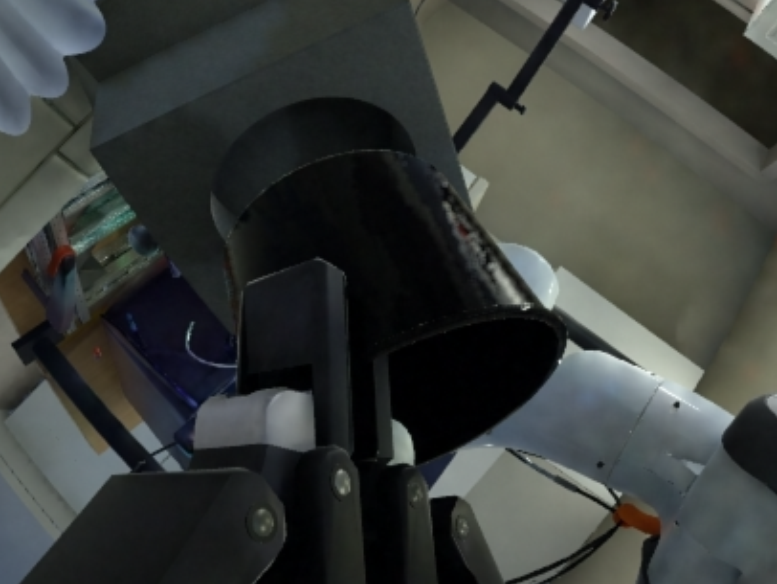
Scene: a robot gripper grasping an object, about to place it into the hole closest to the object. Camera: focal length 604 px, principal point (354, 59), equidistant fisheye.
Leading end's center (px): (340, 239)
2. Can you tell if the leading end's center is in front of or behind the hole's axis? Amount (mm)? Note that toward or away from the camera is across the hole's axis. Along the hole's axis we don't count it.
In front, 7.9 mm
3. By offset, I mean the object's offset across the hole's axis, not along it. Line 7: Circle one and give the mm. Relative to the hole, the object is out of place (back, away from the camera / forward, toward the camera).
Forward, toward the camera, 7.9 mm
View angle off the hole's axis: 40°
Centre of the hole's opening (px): (318, 192)
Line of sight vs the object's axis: 50°
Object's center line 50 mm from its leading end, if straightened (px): (403, 370)
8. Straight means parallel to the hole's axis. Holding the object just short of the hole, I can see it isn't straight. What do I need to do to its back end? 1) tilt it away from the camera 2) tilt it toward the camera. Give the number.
2
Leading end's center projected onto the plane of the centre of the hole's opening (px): (311, 175)
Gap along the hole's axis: 33.7 mm
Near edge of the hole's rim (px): (280, 107)
